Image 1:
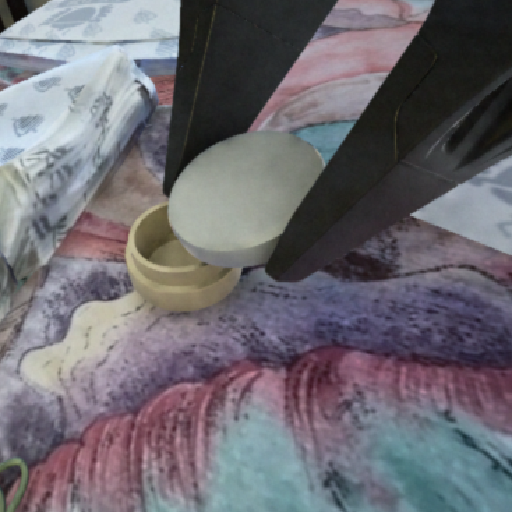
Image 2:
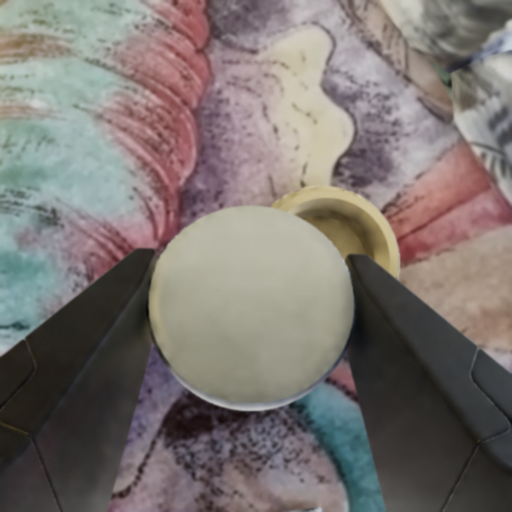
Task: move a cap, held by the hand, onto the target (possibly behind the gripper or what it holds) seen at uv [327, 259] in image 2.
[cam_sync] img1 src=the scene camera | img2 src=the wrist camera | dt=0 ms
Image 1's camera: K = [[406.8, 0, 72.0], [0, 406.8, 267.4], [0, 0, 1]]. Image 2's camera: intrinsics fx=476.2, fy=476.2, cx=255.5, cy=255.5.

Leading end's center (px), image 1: (245,205)
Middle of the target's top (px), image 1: (178,233)
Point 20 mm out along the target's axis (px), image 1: (172,185)
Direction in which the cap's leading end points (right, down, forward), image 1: [0.56, 0.47, 0.68]
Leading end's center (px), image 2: (250,308)
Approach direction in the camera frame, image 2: [0.00, 0.07, 1.00]
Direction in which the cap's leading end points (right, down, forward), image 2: [-0.04, 0.38, 0.92]
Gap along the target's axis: 16 mm
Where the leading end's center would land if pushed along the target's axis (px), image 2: (251,306)
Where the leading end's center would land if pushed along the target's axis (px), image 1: (244,245)
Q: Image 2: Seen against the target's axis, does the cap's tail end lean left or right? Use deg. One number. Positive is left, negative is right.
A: -2
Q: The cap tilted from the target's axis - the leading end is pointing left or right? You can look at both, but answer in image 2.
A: Left
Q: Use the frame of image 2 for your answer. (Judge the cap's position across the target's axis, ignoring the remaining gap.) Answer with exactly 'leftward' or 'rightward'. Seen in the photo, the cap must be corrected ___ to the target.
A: rightward
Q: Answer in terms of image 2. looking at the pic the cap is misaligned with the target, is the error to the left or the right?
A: to the left
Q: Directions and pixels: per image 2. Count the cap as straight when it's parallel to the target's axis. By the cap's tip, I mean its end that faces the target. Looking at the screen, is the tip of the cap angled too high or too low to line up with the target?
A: Too low
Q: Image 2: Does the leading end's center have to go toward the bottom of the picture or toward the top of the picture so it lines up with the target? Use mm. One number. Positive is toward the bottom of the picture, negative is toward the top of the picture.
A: -11
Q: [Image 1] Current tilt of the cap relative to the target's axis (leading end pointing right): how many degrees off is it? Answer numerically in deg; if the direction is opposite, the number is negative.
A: 16
